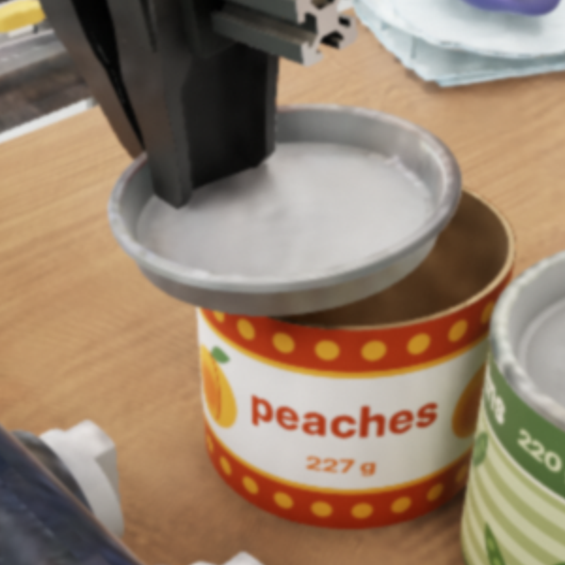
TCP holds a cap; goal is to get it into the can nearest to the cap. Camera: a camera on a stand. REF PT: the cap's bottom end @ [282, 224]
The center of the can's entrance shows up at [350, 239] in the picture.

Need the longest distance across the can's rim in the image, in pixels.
310 px
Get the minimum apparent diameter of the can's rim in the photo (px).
158 px
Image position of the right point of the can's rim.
[509, 237]
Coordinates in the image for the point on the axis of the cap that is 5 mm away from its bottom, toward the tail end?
[280, 202]
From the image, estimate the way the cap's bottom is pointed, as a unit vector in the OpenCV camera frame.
[0.15, 0.73, 0.66]
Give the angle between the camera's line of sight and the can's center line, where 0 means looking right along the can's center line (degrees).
59.4°
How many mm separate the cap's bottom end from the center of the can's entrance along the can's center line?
9 mm
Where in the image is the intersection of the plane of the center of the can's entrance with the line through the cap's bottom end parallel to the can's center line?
[282, 264]
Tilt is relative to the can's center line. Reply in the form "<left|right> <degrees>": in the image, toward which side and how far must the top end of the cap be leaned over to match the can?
right 3.0
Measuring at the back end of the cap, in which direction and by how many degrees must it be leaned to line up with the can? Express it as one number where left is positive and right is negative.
-3.0°
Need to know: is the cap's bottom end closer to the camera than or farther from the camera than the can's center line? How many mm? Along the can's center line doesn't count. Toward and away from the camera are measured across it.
closer, 10 mm
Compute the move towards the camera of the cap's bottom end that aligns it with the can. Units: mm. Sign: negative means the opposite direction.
-10
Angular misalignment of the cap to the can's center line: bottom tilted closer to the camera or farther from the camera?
farther
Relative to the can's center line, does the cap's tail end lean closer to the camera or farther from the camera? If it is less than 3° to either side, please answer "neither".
neither
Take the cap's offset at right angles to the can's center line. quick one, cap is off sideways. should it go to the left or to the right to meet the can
to the right
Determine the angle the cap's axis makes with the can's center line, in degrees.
3.4°
